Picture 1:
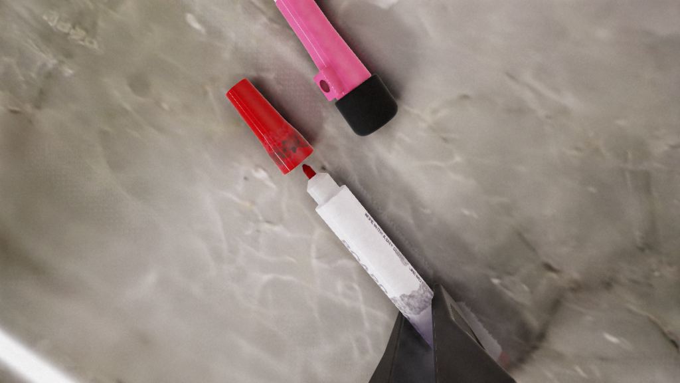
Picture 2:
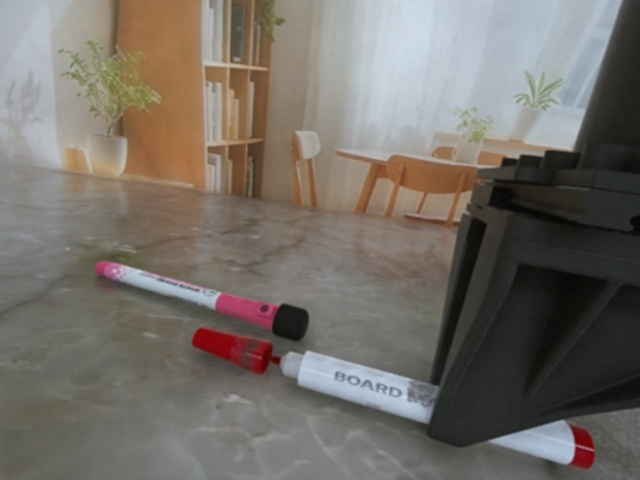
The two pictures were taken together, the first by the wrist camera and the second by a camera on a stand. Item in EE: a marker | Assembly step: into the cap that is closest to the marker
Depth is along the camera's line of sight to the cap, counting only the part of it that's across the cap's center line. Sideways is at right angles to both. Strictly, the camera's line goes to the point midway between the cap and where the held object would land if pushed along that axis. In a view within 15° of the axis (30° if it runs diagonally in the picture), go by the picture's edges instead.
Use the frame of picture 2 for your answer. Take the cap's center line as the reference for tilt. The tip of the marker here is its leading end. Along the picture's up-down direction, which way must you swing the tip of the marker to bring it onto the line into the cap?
Upward
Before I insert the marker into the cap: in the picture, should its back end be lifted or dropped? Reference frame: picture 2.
Dropped
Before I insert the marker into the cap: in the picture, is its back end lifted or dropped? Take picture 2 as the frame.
Lifted
